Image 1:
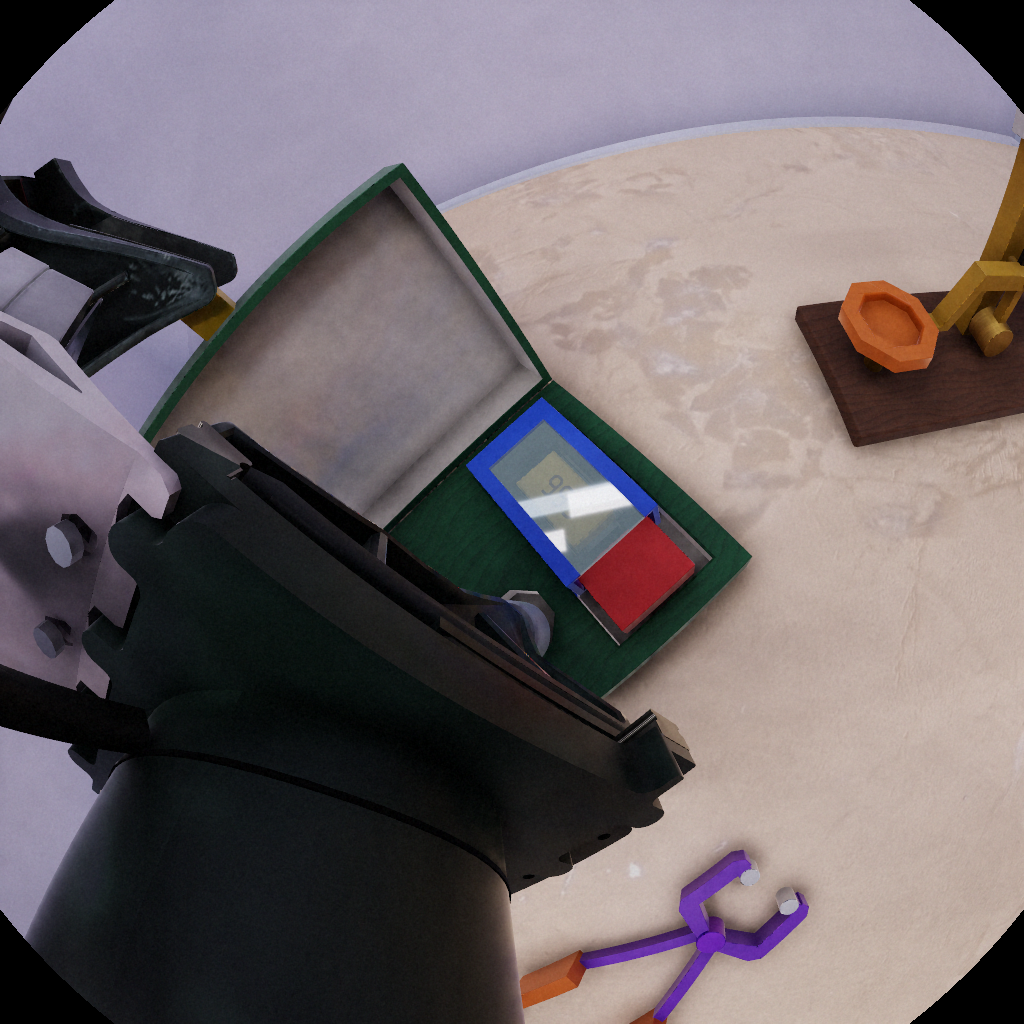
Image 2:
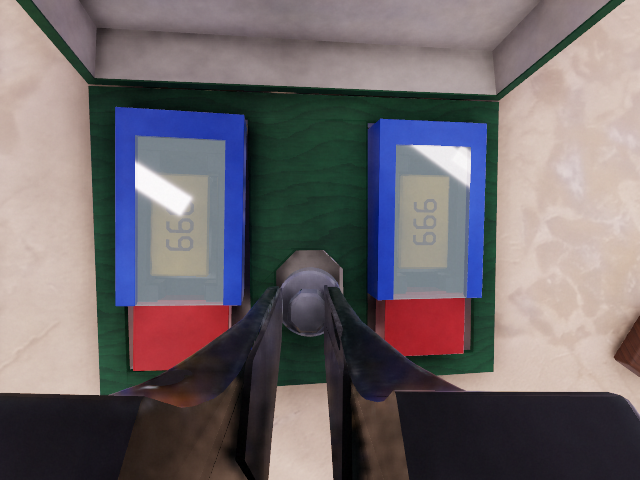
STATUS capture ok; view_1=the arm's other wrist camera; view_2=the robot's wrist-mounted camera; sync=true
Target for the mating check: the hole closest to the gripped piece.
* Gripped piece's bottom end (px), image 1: (521, 634)
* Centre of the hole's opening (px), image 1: (518, 625)
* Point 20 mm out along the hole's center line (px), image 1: (499, 619)
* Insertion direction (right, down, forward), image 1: [0.37, 0.33, 0.87]
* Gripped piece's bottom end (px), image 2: (310, 297)
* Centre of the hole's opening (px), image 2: (310, 284)
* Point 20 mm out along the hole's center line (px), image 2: (316, 293)
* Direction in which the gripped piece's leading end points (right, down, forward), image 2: [0.00, -0.05, 1.00]
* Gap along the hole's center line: 4 mm
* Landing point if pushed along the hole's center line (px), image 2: (309, 295)
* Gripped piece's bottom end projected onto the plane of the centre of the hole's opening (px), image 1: (524, 635)
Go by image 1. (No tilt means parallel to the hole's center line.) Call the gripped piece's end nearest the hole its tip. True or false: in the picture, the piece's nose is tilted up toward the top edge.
True
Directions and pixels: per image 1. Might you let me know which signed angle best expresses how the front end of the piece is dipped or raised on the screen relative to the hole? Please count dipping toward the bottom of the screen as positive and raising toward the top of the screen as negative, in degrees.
-7°
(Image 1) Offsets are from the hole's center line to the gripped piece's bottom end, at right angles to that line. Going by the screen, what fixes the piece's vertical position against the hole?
Bring it higher
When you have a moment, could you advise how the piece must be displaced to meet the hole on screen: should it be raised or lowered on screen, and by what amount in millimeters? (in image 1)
Raised, 3 mm
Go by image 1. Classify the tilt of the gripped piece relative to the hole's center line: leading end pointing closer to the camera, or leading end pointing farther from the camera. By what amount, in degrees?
Closer, 5°
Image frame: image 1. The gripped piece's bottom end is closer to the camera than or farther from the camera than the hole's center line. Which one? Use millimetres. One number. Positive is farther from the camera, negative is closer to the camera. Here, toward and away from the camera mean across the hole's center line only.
-4
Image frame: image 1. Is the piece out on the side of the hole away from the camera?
No
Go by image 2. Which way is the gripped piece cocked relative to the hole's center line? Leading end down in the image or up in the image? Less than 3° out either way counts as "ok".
ok
